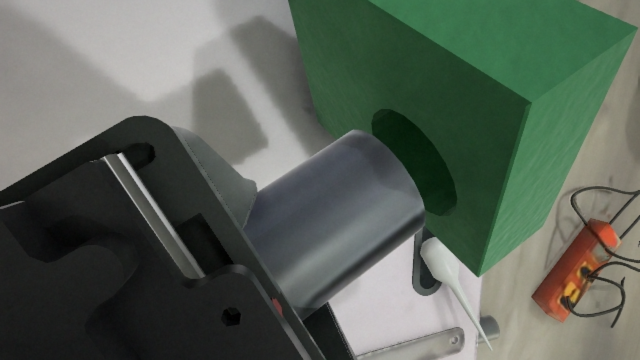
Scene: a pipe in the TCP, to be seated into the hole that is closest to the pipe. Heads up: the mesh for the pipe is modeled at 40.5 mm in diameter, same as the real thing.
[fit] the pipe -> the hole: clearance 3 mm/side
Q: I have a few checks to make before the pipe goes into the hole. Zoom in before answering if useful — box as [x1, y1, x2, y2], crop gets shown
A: [150, 30, 480, 360]
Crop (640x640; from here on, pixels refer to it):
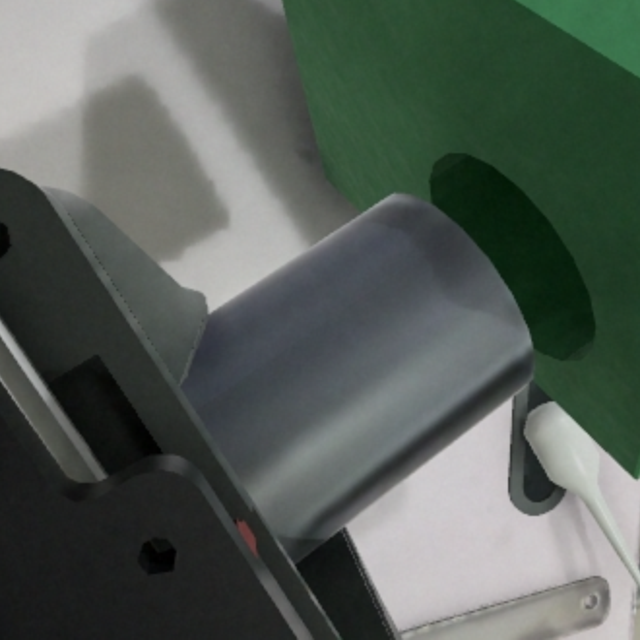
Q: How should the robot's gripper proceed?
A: Tilt the pipe's back end 2° farther from the camera, pivoting on its leading end. Shift the pipe 10.4 mm farther from the camera. Then push it straight in.
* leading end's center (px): (451, 293)
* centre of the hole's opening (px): (505, 259)
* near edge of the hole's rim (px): (553, 226)
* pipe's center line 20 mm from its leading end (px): (362, 357)
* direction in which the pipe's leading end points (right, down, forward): [0.80, -0.54, 0.26]
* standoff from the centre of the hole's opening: 16.5 mm
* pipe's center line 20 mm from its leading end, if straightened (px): (360, 356)
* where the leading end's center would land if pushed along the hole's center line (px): (523, 244)
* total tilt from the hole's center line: 3°
